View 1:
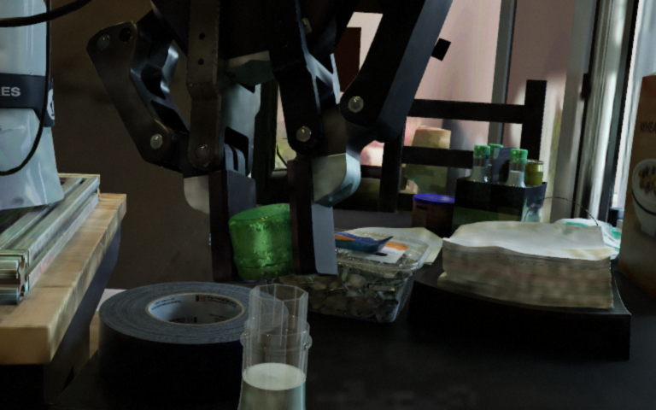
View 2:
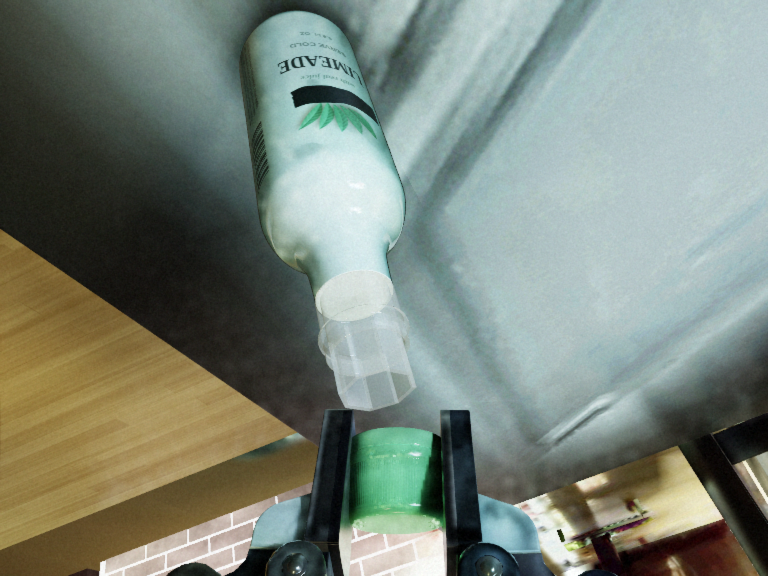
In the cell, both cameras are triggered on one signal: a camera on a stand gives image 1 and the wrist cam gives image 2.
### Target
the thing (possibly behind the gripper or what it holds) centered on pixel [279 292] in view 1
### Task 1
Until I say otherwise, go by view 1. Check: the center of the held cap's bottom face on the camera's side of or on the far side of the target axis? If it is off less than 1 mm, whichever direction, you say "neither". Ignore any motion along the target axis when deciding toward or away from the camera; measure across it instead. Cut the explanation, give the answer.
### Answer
camera's side

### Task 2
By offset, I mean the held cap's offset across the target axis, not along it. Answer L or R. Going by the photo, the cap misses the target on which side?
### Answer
L

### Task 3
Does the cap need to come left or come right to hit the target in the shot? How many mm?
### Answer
Right, 1.7 mm

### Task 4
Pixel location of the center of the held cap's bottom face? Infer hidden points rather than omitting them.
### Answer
x=275, y=267

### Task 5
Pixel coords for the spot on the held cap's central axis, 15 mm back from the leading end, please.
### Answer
x=267, y=225

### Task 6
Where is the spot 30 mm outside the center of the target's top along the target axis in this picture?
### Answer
x=284, y=209

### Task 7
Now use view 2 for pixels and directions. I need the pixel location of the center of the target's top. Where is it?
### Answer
x=377, y=390

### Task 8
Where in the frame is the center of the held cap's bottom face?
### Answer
x=396, y=444

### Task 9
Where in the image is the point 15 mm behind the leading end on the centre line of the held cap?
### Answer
x=396, y=504

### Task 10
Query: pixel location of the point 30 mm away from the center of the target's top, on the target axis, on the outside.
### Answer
x=406, y=504

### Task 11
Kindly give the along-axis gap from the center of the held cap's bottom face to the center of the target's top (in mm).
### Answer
11.3 mm

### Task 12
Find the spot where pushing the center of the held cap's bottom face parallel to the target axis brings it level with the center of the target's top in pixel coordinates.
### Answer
x=386, y=405

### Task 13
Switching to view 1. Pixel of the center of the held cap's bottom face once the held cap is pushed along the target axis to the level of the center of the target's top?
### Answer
x=273, y=300
